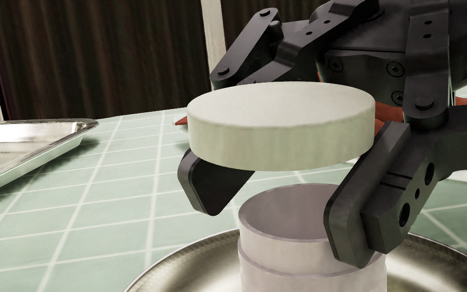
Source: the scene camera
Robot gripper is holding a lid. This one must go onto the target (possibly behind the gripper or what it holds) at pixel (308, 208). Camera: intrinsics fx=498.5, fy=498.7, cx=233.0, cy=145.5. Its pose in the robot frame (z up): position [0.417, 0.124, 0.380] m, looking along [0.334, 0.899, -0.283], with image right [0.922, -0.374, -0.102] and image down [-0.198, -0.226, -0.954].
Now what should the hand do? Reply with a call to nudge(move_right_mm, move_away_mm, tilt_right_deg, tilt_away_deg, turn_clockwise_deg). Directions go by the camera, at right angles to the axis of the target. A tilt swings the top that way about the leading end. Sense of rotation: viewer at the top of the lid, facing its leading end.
nudge(7.1, 7.7, -3, 2, 0)

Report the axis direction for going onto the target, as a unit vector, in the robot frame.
[0.00, 0.00, -1.00]

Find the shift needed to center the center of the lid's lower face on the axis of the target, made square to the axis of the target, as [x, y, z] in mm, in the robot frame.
[9.8, 3.6, 0.0]

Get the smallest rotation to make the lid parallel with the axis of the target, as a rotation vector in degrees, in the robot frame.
[-3, -2, 0]
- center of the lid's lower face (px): (280, 138)
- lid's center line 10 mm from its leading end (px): (279, 104)
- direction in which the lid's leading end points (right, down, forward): [0.06, 0.95, 0.32]
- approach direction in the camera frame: [0.10, 0.95, 0.28]
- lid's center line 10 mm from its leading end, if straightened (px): (277, 104)
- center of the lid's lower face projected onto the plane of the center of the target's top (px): (286, 219)
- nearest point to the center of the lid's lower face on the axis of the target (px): (303, 129)
